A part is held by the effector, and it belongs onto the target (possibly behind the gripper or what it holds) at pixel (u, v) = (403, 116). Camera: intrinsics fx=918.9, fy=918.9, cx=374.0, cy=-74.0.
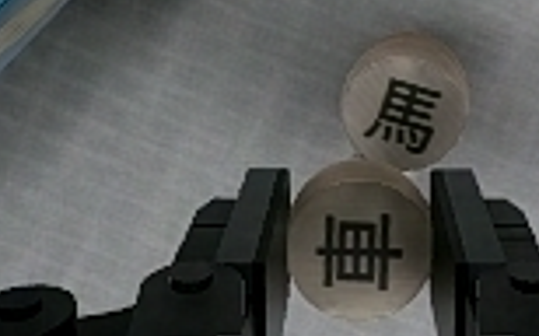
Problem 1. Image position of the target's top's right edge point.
(466, 123)

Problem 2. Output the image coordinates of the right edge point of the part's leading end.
(430, 231)

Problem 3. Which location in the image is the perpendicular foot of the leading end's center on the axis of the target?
(399, 176)

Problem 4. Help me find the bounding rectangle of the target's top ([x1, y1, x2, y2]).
[340, 57, 466, 173]

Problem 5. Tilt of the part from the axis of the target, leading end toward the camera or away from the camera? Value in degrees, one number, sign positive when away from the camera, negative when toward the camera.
9

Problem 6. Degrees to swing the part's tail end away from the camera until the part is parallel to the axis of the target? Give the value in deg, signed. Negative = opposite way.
9

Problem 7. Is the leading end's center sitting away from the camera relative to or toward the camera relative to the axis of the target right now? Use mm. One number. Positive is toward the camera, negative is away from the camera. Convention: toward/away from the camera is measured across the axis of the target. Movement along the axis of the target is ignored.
-10

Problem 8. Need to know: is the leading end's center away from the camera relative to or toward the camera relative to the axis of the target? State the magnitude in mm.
Away, 10 mm

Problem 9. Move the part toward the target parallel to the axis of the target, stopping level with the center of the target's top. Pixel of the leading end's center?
(368, 160)

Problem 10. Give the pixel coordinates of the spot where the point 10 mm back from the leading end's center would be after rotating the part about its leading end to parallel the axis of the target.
(355, 259)

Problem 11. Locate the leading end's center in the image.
(360, 225)

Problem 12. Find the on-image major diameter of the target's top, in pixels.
126 px

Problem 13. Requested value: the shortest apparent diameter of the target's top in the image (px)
115 px

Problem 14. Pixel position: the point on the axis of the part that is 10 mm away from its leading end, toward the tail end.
(359, 250)

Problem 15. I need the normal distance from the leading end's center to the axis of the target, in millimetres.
12 mm
